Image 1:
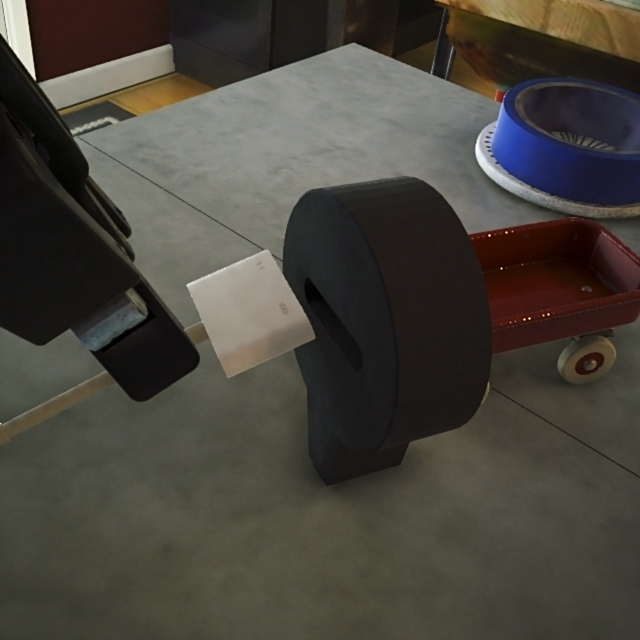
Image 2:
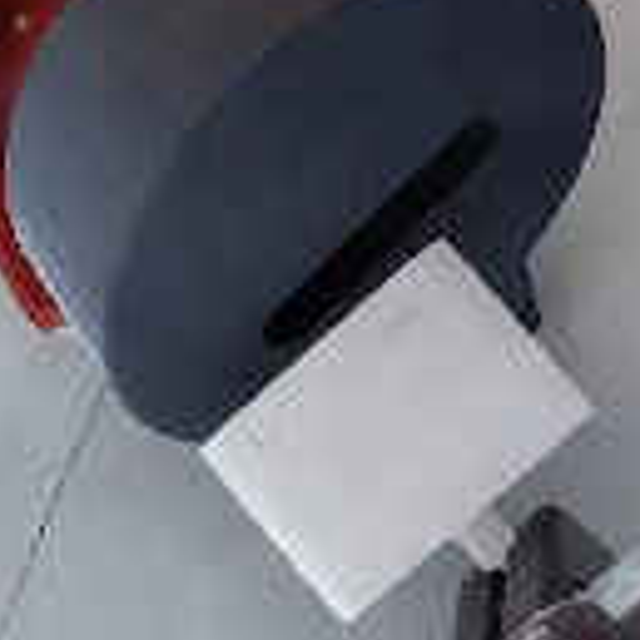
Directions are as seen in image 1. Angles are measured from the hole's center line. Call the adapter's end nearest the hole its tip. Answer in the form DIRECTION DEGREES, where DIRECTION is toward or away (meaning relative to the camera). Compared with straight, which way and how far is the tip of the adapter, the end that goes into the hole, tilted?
toward 15
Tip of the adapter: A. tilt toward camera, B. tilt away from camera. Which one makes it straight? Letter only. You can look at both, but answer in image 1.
B
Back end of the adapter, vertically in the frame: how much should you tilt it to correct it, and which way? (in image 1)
13°, up
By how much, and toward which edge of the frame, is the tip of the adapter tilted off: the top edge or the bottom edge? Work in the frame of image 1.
13° toward the top edge
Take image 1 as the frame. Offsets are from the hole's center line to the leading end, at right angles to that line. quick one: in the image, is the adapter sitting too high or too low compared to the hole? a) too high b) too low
a
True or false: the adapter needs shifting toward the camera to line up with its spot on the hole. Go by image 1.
True
